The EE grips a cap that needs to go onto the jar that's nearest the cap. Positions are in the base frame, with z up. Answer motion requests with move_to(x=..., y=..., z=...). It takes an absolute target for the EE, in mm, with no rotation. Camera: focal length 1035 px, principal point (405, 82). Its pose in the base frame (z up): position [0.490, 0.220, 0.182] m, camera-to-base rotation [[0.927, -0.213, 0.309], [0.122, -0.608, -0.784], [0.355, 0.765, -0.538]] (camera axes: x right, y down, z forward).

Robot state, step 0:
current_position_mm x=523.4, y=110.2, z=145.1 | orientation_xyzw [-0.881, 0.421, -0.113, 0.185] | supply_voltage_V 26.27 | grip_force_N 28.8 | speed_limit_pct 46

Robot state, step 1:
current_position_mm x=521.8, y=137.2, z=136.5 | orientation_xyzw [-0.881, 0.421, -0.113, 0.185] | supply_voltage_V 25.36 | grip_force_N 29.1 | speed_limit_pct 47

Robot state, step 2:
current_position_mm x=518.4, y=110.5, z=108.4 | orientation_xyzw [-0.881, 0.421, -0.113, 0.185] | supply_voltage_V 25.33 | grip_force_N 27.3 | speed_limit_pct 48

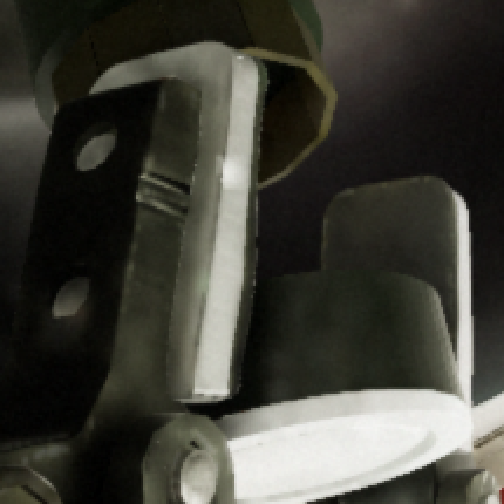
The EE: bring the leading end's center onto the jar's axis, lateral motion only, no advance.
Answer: move_to(x=517.4, y=112.8, z=108.4)
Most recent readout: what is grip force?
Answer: 27.3 N
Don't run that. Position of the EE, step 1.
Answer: x=521.8, y=137.2, z=136.5
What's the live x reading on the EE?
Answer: 518.4 mm
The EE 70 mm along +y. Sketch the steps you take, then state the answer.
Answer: Now at x=518.4, y=110.5, z=108.4
Move by x=0.0, y=70.0, z=0.0
x: 518.4 + 0.0 = 518.4
y: 110.5 + 70.0 = 180.5
z: 108.4 + 0.0 = 108.4
Answer: move_to(x=518.4, y=180.5, z=108.4)
